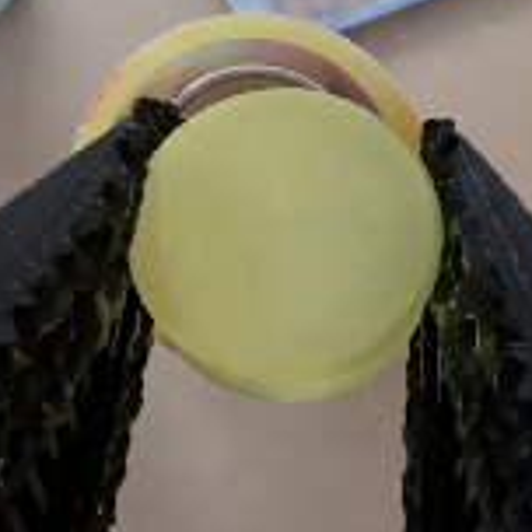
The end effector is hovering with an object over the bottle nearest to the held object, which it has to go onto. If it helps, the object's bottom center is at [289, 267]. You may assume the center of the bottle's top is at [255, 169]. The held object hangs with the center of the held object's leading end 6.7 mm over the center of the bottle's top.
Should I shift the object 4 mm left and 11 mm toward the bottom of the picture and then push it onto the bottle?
Not yet. That move goes the wrong way. Swing the object's top 5° right and 16° toward the bottom of the picture, pivoting on its bottom. Move the object 4 mm left and 11 mm toward the top of the picture. Then push it straight on.
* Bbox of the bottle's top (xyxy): [150, 68, 360, 272]
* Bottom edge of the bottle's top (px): [254, 273]
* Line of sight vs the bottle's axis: 4°
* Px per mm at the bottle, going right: 8.5
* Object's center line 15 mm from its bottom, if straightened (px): [297, 275]
